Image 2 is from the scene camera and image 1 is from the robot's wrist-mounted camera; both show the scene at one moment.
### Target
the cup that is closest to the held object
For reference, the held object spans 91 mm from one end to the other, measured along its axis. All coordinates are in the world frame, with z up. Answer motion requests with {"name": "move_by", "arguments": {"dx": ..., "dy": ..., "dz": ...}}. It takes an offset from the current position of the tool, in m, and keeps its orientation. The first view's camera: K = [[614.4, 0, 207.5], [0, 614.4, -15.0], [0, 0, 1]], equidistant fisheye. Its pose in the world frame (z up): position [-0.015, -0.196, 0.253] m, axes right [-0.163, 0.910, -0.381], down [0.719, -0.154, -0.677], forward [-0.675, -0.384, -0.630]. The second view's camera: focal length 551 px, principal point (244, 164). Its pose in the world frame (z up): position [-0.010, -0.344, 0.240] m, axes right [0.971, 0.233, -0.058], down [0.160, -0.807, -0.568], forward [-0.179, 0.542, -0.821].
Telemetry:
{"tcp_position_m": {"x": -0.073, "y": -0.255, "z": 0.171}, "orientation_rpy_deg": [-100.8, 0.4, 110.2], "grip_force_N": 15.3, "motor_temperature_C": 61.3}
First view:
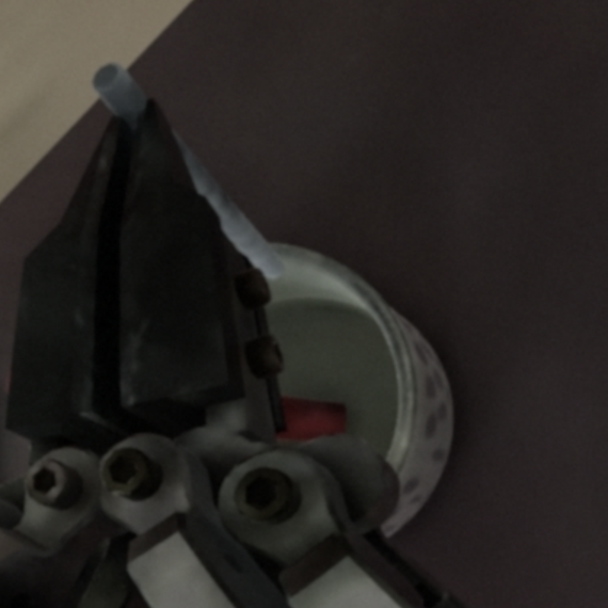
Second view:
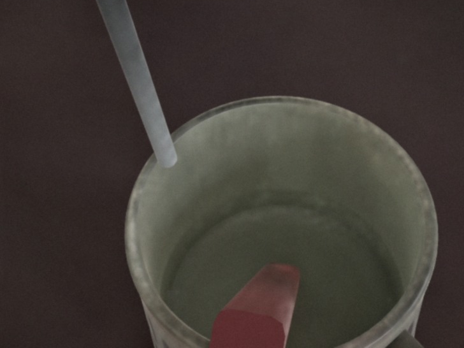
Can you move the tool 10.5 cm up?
{"name": "move_by", "arguments": {"dx": 0.000, "dy": 0.000, "dz": 0.105}}
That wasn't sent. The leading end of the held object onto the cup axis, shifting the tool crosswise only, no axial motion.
{"name": "move_by", "arguments": {"dx": 0.038, "dy": -0.009, "dz": 0.000}}
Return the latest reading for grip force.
15.3 N
